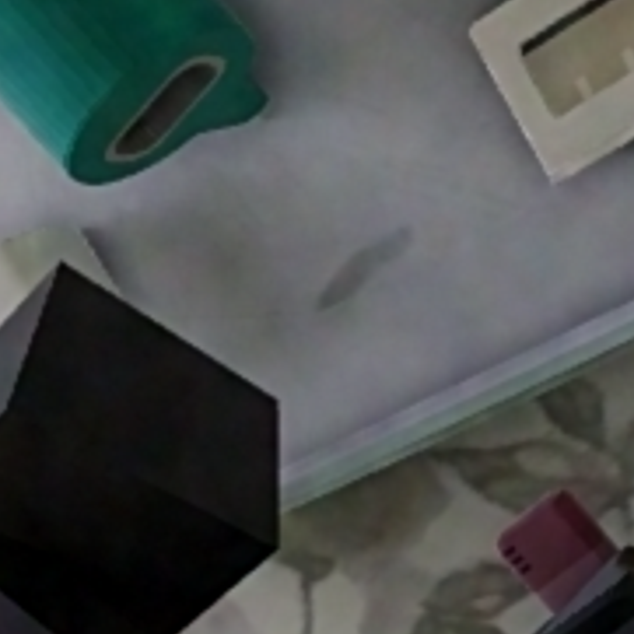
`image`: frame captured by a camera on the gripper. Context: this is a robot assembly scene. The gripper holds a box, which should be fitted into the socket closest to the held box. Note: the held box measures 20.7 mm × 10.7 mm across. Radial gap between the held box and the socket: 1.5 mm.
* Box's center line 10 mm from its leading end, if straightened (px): (555, 546)
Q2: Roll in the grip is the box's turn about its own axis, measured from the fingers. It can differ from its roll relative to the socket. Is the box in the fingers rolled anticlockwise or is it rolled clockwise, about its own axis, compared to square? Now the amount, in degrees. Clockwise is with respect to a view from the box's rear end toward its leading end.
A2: 1.2 degrees anticlockwise
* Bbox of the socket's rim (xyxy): [114, 63, 216, 154]
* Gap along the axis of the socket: 103 mm
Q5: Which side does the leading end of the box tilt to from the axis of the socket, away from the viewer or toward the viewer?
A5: Away
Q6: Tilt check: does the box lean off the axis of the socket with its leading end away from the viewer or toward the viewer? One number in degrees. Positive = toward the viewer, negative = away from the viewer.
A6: -4.2
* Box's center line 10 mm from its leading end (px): (556, 547)
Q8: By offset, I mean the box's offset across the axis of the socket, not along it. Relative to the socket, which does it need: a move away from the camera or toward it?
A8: toward
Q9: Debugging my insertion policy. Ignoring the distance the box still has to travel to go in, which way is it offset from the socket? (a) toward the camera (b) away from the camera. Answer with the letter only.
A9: b
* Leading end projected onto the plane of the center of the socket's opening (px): (179, 127)
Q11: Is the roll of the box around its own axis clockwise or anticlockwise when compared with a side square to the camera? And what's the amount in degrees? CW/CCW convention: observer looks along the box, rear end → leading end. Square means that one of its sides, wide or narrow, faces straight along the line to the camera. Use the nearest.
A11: 22.0 degrees anticlockwise
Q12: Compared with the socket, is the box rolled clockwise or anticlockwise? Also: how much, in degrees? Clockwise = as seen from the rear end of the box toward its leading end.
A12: 1.1 degrees clockwise
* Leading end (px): (525, 513)
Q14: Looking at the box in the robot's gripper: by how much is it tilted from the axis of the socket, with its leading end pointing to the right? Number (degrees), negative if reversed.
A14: 0.6
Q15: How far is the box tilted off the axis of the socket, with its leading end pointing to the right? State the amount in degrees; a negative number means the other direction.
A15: 0.6
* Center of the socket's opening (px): (166, 110)
